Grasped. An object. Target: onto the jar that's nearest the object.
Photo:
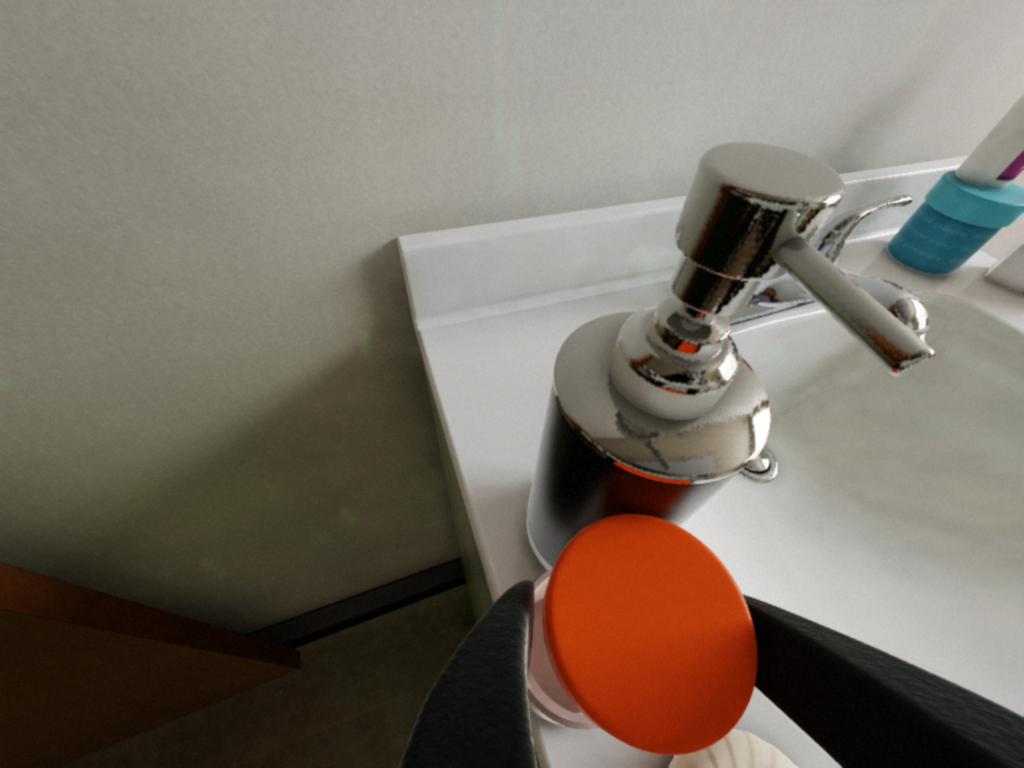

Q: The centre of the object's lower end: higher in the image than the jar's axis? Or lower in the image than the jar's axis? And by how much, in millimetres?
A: Lower, 1.2 mm
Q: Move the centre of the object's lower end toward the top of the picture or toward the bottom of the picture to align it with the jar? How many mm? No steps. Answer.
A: Up, 1.2 mm
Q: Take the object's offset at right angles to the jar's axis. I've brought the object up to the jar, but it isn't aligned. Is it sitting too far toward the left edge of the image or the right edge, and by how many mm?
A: The right edge, 8.1 mm
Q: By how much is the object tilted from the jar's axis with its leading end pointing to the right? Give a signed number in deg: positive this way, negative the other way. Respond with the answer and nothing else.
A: 2.7
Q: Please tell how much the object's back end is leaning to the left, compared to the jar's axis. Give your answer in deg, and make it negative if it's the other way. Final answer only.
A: 2.7
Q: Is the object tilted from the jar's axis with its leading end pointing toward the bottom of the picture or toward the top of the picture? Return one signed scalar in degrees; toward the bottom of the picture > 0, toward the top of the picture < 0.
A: -2.8
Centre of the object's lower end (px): (633, 622)
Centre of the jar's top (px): (584, 634)
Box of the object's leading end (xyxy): [542, 529, 729, 745]
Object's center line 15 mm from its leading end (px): (647, 616)
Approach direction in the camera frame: [-0.05, 0.63, 0.78]
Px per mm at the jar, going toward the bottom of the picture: 3.2
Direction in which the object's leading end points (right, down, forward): [0.00, 0.59, 0.81]
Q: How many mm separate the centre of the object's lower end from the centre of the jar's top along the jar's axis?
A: Hard to tell when looking along the axis: roughly 21 to 40 mm. A look from the side would settle it.
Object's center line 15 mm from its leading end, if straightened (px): (649, 613)
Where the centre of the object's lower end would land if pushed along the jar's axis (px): (606, 638)
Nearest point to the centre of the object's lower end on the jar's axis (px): (606, 618)
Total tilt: 3.9°
